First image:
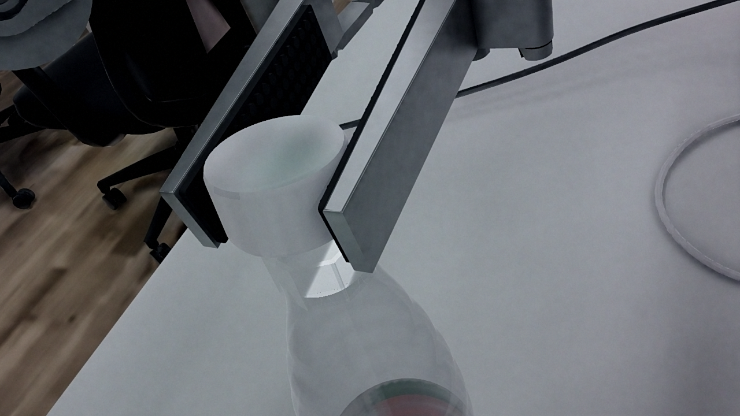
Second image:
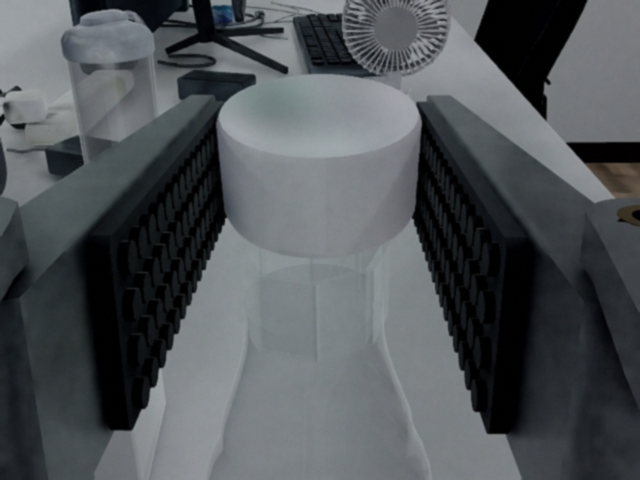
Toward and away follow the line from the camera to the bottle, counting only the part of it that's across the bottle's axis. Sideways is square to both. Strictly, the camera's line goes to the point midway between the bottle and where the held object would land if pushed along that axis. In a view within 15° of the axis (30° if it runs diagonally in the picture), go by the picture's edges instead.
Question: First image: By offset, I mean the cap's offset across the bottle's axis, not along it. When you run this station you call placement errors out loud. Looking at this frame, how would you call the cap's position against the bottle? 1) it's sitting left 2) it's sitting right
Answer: 1
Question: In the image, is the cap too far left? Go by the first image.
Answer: Yes
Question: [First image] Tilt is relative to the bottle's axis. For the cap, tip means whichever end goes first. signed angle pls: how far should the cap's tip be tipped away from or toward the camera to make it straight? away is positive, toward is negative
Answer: +6°
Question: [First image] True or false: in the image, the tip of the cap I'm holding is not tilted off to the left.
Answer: False
